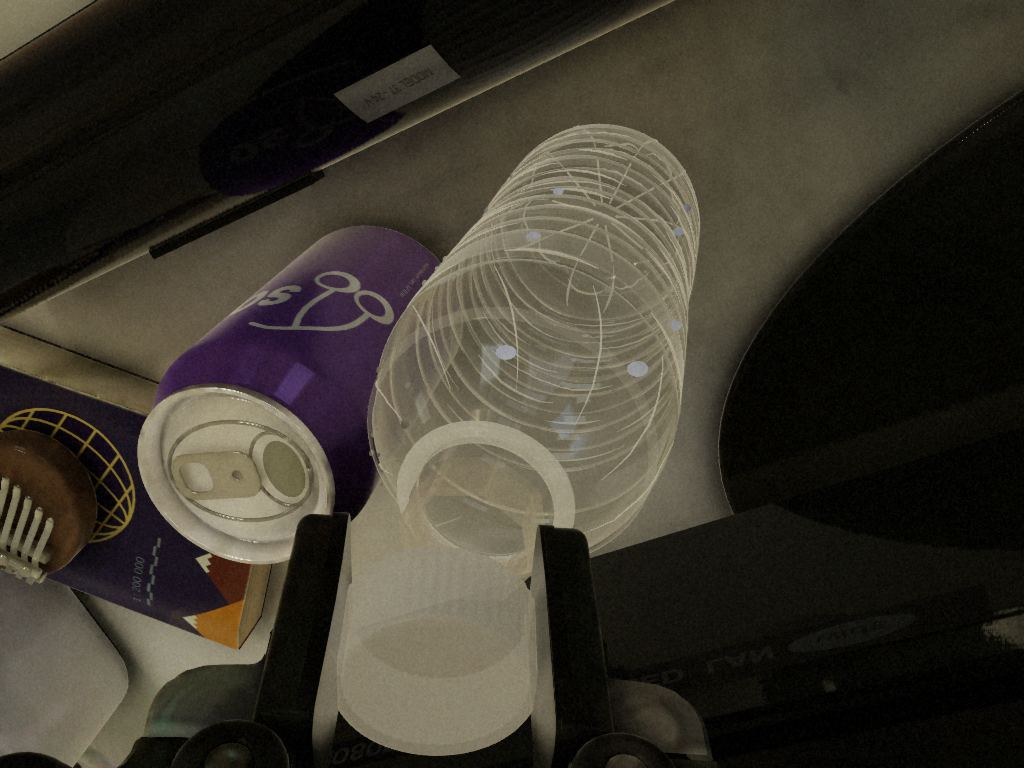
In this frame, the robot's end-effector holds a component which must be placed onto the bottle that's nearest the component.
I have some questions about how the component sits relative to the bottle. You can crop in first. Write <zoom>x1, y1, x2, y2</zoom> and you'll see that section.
<zoom>320, 428, 660, 768</zoom>
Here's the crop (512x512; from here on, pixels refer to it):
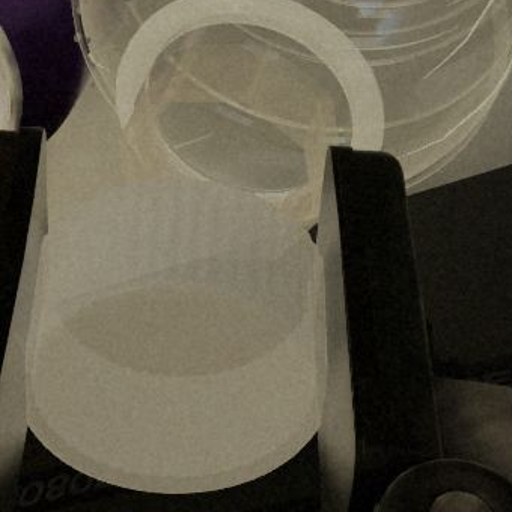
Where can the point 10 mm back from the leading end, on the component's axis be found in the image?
(174, 368)
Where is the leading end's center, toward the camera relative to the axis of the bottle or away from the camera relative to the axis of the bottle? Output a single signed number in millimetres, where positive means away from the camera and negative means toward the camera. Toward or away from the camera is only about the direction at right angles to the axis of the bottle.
-0.2
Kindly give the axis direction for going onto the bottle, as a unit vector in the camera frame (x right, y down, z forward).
[0.20, -0.45, 0.87]
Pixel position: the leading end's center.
(179, 287)
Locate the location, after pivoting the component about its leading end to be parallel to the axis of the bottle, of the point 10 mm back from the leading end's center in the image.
(150, 359)
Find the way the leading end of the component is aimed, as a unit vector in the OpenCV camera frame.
[-0.02, -0.54, 0.84]
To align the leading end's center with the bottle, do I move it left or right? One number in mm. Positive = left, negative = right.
0.3
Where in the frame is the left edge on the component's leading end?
(33, 255)
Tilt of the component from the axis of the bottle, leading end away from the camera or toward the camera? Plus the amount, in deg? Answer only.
toward, 1.3°
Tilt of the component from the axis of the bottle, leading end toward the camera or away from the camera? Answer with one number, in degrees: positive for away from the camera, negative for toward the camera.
-1.3
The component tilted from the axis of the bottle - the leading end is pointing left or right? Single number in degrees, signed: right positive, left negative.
-13.8
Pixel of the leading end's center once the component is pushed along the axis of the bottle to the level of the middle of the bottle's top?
(224, 178)
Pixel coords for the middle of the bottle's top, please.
(221, 178)
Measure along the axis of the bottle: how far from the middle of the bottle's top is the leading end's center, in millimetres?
18.2 mm
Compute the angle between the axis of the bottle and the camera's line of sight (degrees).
39.1°
